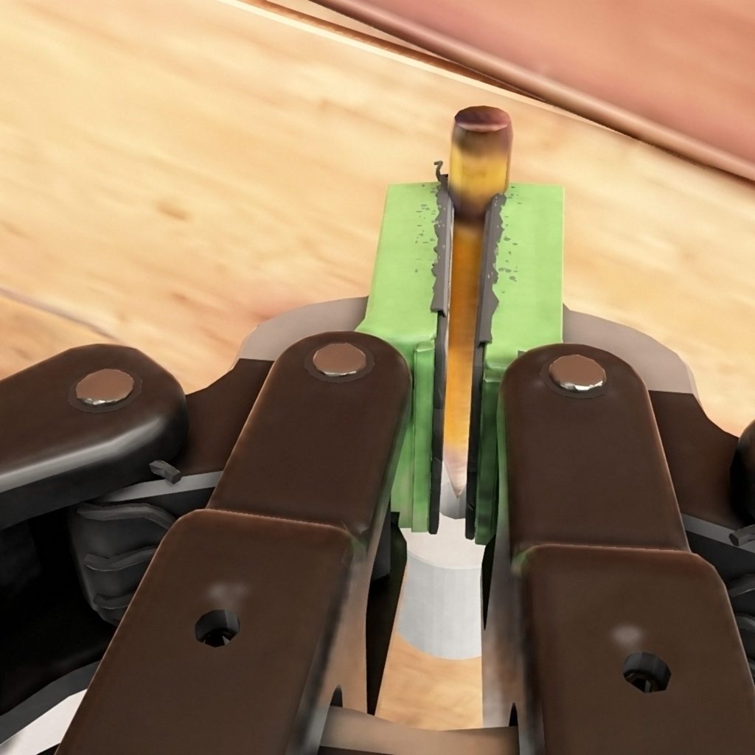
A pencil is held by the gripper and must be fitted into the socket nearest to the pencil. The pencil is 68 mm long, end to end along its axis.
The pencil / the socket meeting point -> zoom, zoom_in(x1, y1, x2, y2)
zoom_in(290, 350, 570, 630)
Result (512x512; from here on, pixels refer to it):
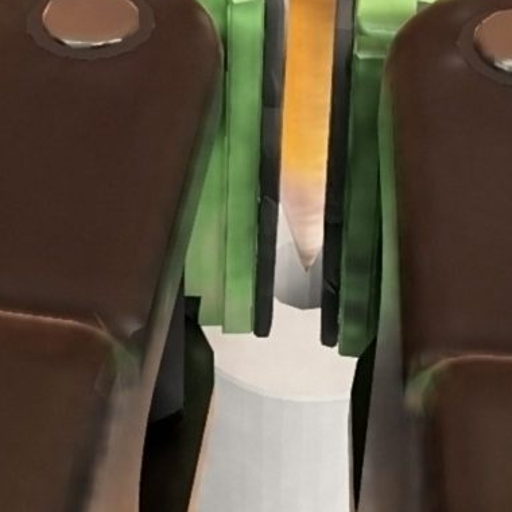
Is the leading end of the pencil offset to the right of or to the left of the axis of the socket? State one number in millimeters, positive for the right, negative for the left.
-0.1
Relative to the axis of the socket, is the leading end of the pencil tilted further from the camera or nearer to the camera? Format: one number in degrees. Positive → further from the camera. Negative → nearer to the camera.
-1
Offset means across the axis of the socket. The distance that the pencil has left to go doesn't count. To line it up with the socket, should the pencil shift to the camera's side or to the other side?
the other side
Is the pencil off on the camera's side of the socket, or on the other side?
the camera's side
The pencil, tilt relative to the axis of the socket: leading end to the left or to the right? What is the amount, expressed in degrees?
left, 1 deg
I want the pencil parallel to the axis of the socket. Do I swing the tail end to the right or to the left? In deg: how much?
left, 1 deg
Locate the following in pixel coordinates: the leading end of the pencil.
(306, 272)
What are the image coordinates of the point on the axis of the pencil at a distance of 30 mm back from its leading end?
(321, 26)
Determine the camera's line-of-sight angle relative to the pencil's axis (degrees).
39 deg
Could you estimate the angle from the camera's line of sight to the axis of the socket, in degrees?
38 deg
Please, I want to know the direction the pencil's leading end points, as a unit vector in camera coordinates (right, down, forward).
[0.02, 0.73, 0.69]
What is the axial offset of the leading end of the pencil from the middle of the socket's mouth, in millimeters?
9.6 mm
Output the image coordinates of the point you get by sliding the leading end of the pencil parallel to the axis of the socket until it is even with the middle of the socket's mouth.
(303, 336)
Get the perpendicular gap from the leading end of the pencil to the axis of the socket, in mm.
7.4 mm
